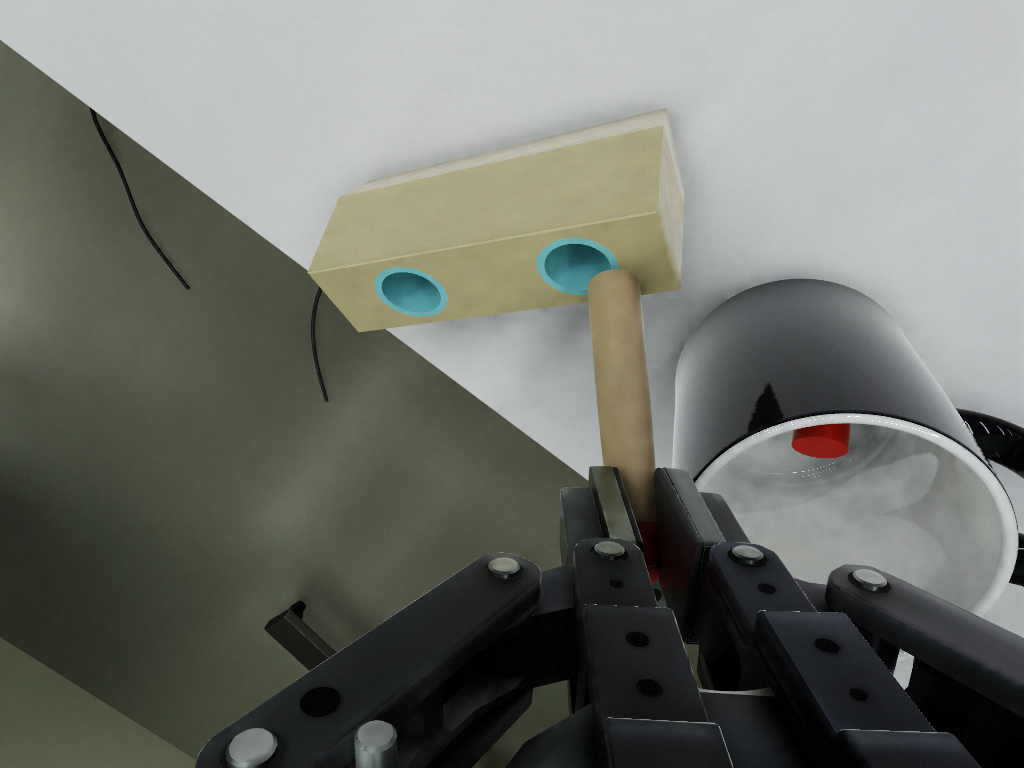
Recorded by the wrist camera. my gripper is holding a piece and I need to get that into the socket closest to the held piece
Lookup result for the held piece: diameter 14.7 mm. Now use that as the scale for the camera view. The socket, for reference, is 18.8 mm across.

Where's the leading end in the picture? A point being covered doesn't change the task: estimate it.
(613, 287)

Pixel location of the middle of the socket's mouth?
(577, 267)

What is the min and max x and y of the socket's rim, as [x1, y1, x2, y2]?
[544, 243, 610, 290]

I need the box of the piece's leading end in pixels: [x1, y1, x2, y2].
[587, 269, 639, 304]

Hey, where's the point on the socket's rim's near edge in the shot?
(579, 243)

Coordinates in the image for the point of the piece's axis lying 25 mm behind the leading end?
(619, 358)

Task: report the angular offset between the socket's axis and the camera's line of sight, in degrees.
47

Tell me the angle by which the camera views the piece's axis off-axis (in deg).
48

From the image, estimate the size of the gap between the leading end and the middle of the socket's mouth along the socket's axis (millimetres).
1.9

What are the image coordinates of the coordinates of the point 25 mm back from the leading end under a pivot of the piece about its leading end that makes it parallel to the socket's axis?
(605, 358)

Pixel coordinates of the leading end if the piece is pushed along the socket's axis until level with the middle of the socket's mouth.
(613, 282)

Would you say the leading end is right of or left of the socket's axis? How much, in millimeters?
10.7 mm right

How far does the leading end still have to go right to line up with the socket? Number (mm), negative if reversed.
-10.7

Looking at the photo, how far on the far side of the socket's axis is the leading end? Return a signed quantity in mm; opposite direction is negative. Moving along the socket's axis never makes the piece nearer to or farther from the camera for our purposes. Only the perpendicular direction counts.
4.3

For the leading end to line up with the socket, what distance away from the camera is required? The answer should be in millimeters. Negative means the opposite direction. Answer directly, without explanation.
-4.3

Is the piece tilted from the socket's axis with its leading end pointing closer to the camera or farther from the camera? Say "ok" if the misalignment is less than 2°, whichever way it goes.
ok

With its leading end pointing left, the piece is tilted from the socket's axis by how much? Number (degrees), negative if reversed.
8

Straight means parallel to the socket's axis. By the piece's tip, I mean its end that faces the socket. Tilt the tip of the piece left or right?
Right
